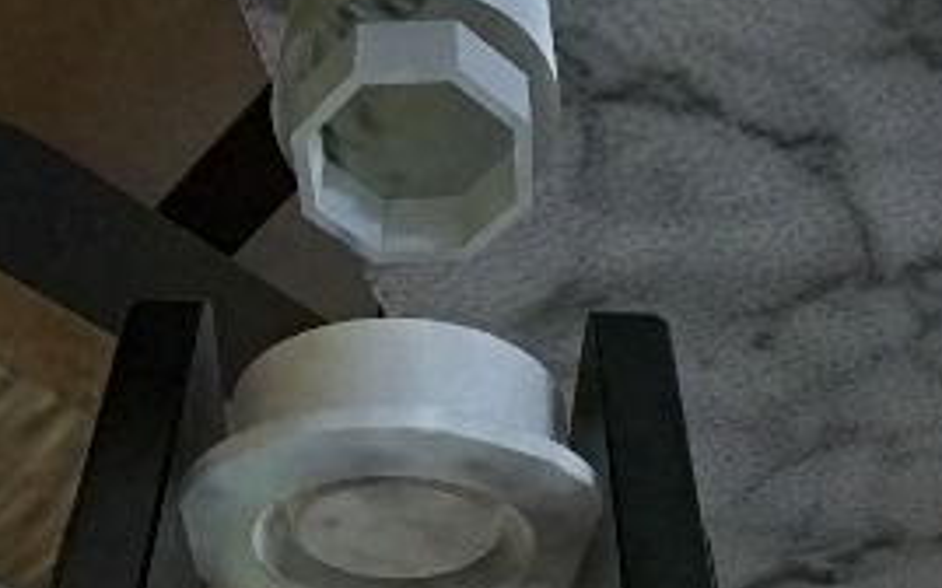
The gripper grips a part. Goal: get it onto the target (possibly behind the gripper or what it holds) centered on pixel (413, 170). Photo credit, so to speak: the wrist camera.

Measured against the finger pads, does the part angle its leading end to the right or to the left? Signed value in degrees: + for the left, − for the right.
0
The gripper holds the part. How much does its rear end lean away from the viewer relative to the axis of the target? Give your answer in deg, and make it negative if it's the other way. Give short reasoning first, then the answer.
Leading end at [399, 414]
10 mm back along its center line: [395, 521]
If it were straight, that would be at [394, 507]
The difference has a component of 15.7 px away from the viewer
At about 8.1 px/mm, that's 15.7 / 8.1 = 1.9 mm
Its rear end leans asin(1.9 / 10) = 11° that way, so its leading end points toward the viewer
Answer: 11
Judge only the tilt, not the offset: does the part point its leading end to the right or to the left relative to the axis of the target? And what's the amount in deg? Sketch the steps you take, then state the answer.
Leading end at [399, 414]
10 mm back along its center line: [395, 521]
If it were straight, that would be at [394, 507]
The difference has a component of 1.2 px to the right
At about 12.57 px/mm, that's 1.2 / 12.57 = 0.1 mm
Its rear end leans asin(0.1 / 10) = 1° that way, so its leading end points to the left
Answer: Left, 1°
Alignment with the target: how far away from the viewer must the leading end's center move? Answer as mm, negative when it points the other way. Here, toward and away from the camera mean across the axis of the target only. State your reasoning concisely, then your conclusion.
Leading end at [399, 414], target at [413, 170]
Gap along the axis ≈ 18.7 mm
Pushed straight on, it lands at [405, 273]
Its miss has a component of 103.2 px away from the viewer
Scale that way ≈ 8.37 px/mm
Offset = 103.2 / 8.37 = 12.3 mm
Answer: -12.3
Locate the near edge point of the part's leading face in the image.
[403, 315]
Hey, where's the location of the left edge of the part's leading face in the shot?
[232, 409]
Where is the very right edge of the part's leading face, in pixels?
[564, 420]
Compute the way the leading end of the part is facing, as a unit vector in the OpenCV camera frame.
[0.01, -0.76, 0.65]
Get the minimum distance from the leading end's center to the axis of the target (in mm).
12.3 mm
